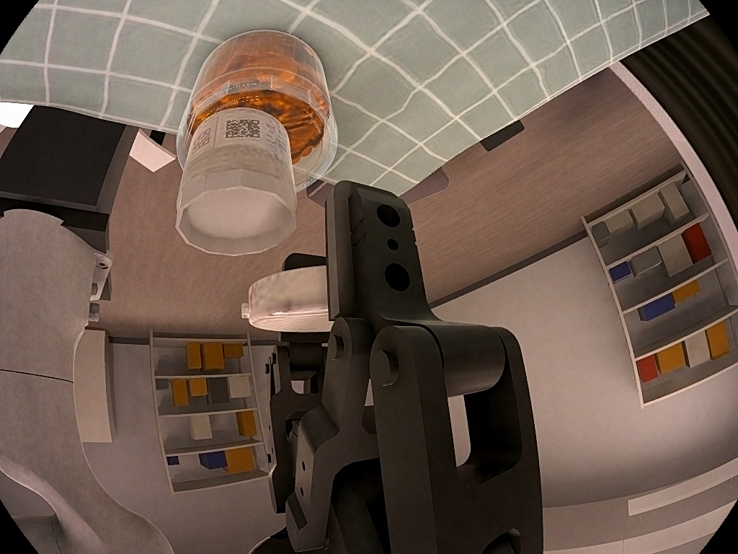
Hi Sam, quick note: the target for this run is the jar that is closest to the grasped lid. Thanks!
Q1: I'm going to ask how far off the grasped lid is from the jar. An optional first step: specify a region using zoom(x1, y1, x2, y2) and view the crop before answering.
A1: zoom(180, 20, 630, 470)
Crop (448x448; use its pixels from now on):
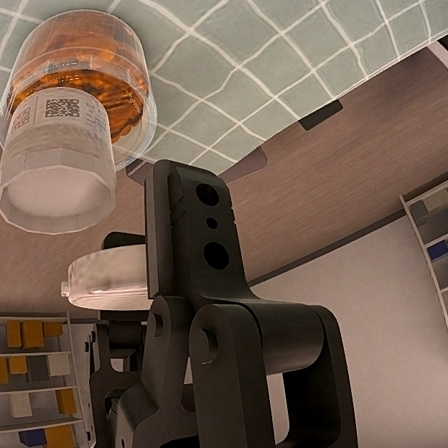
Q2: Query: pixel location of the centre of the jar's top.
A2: (56, 205)
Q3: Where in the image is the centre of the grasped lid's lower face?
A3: (149, 269)
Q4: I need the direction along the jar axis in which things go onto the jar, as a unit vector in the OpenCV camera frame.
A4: [-0.21, -0.92, 0.34]
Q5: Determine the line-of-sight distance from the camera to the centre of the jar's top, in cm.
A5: 11.9 cm
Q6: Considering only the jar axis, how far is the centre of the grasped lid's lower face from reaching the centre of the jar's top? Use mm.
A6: 32 mm
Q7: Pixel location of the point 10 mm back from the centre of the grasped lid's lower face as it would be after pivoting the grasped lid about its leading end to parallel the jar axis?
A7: (154, 297)
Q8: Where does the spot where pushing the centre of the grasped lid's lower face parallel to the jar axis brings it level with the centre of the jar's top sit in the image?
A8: (136, 191)
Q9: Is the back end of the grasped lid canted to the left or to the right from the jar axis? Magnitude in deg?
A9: 6° left
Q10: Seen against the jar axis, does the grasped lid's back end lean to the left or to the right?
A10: Left
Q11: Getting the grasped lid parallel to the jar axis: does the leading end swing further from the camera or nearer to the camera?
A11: Further
